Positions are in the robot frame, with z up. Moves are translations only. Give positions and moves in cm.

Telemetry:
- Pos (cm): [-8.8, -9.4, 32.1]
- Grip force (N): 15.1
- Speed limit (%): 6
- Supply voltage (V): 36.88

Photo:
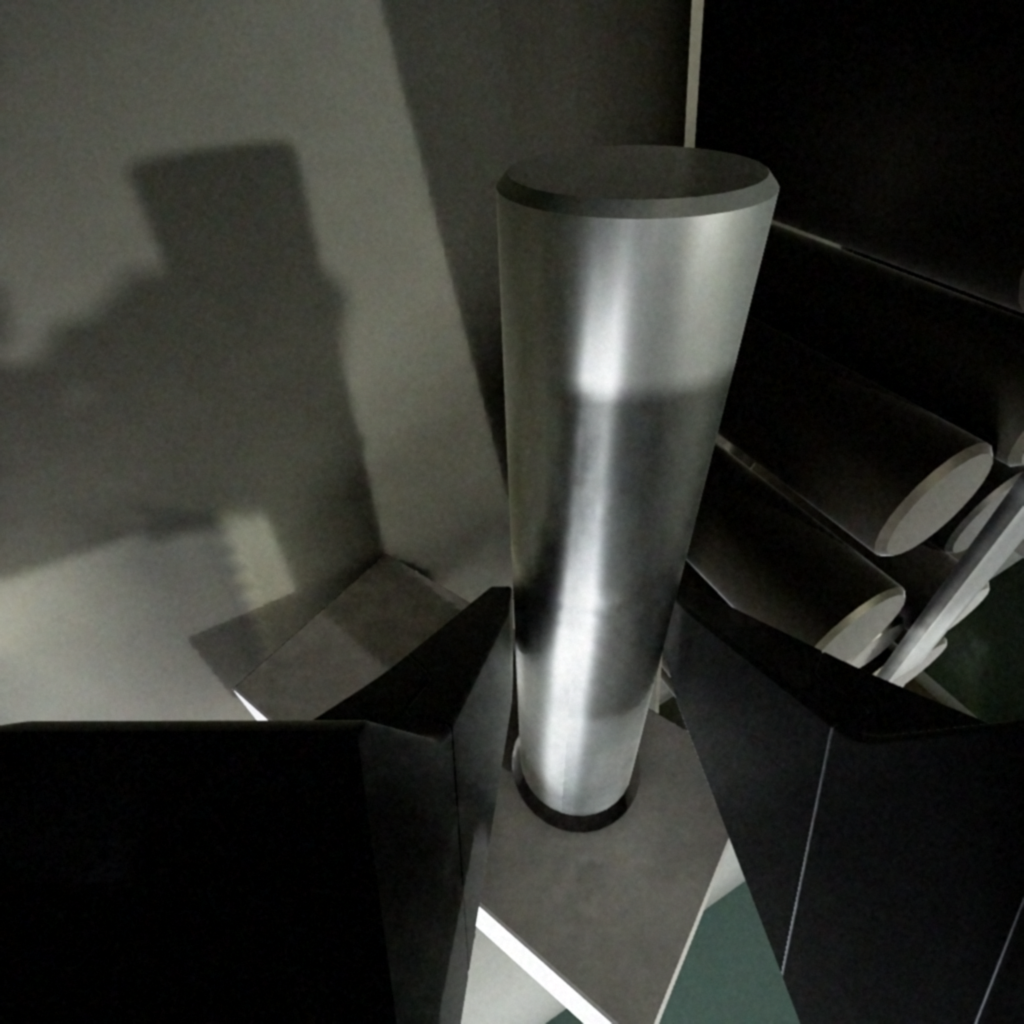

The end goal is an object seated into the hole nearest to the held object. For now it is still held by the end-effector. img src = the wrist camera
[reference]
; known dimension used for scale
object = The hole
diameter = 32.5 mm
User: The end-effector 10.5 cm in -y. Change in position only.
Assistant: [0.0, -10.5, 0.0]
